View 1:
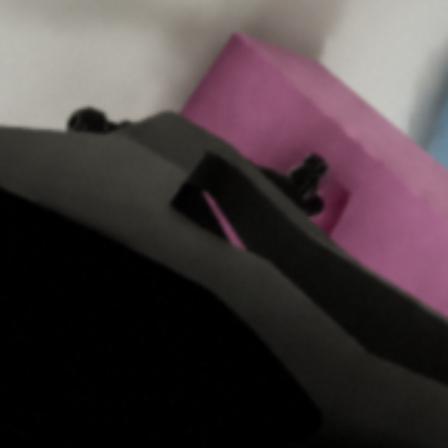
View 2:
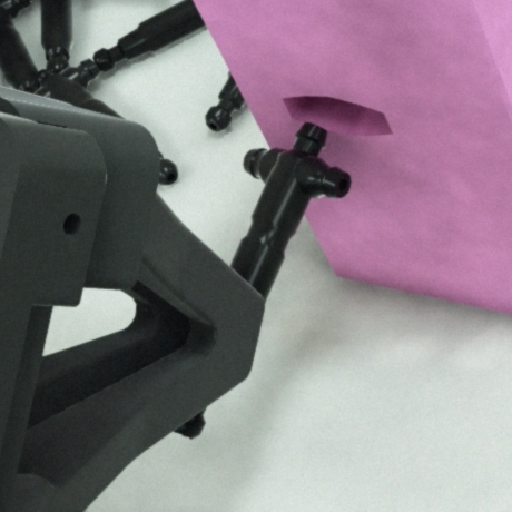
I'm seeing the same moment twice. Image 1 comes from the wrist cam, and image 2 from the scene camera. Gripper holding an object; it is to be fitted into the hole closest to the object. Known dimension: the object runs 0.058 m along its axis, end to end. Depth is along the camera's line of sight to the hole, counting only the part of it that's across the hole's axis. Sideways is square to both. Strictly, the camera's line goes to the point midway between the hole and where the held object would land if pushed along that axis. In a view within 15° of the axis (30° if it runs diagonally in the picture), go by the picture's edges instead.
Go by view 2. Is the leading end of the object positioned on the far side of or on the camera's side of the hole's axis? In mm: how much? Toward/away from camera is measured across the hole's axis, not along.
3.8 mm to the far side
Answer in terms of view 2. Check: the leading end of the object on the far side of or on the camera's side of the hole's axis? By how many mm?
3.8 mm to the far side
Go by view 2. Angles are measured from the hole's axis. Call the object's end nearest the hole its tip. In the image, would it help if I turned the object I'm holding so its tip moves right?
Yes
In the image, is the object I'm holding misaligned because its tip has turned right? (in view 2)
No
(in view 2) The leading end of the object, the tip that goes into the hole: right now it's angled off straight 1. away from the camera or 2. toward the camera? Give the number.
2
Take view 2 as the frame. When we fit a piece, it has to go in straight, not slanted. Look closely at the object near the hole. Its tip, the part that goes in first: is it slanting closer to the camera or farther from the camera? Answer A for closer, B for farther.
A
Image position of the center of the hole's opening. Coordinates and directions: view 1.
(314,222)
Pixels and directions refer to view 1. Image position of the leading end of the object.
(316,205)
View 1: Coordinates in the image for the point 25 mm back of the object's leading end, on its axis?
(235,177)
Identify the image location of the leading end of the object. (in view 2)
(315,127)
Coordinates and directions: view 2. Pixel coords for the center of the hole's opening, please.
(336,115)
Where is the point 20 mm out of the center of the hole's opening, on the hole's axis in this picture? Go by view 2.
(278,198)
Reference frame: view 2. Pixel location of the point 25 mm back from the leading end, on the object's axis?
(259,257)
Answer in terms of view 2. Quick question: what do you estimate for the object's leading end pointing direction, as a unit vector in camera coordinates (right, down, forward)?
[0.38, -0.90, 0.20]
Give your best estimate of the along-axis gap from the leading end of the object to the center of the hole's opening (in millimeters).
2.1
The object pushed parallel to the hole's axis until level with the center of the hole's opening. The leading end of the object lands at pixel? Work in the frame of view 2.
(321,119)
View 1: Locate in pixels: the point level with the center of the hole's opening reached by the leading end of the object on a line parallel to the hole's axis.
(320,204)
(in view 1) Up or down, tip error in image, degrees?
Down 19°
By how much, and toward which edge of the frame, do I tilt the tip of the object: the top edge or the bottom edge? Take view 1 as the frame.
19° toward the top edge
